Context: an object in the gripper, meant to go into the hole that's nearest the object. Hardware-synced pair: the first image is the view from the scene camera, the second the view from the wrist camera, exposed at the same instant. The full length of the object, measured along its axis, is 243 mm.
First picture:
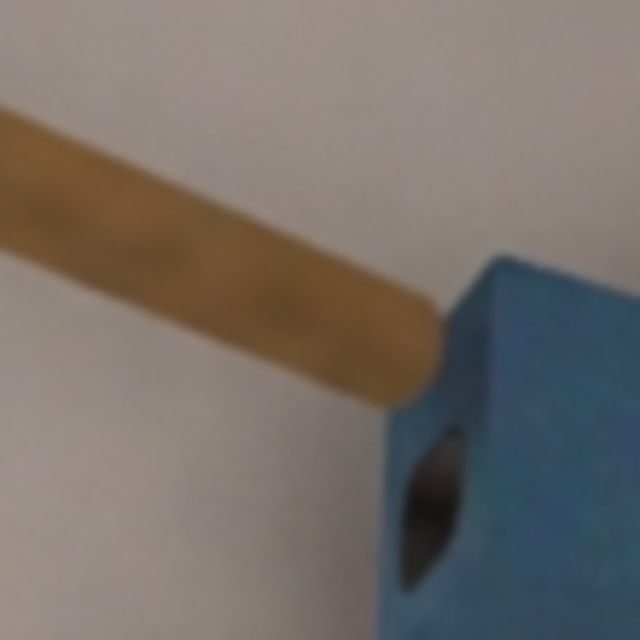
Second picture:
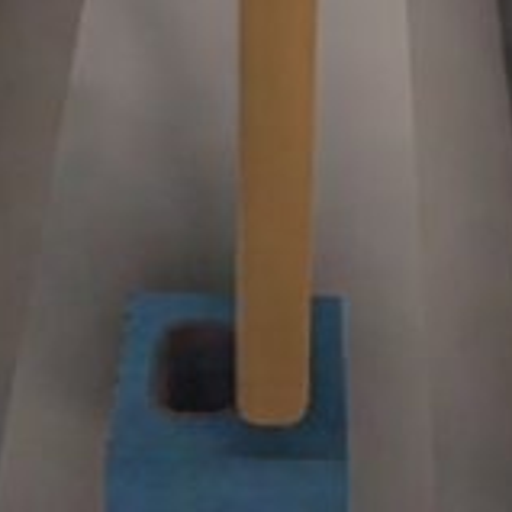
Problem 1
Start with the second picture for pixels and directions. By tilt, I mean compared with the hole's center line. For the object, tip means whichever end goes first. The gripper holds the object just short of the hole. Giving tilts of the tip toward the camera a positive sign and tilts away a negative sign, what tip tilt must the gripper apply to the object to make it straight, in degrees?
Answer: +9.1°

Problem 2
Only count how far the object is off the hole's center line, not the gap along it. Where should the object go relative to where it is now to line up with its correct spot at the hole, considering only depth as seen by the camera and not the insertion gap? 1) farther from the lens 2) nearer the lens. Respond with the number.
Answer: 1

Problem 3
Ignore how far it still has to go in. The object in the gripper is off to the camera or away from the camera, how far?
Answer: To the camera, 6 mm.

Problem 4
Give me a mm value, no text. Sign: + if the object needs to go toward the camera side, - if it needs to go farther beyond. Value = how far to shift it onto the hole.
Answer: -6

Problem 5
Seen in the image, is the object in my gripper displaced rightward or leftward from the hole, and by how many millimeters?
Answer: Rightward, 7 mm
